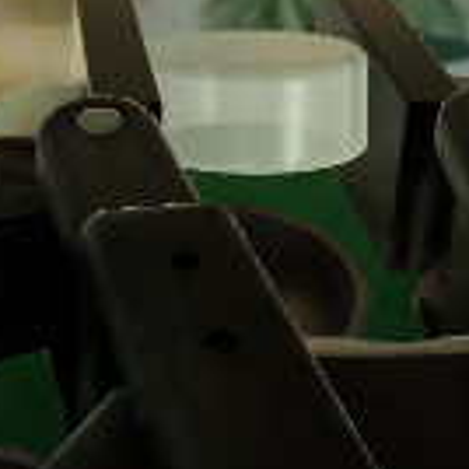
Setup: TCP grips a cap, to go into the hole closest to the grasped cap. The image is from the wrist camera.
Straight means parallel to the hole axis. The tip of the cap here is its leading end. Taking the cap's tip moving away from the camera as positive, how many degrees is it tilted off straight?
-20°

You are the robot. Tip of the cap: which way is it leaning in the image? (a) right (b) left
a

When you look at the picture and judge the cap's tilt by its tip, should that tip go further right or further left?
The tip should go further left.

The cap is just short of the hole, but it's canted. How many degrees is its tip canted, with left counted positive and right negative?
-4°

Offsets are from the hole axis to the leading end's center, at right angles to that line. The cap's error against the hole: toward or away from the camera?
Toward

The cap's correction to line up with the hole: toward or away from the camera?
Away

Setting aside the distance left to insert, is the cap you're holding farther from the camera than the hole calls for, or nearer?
Nearer
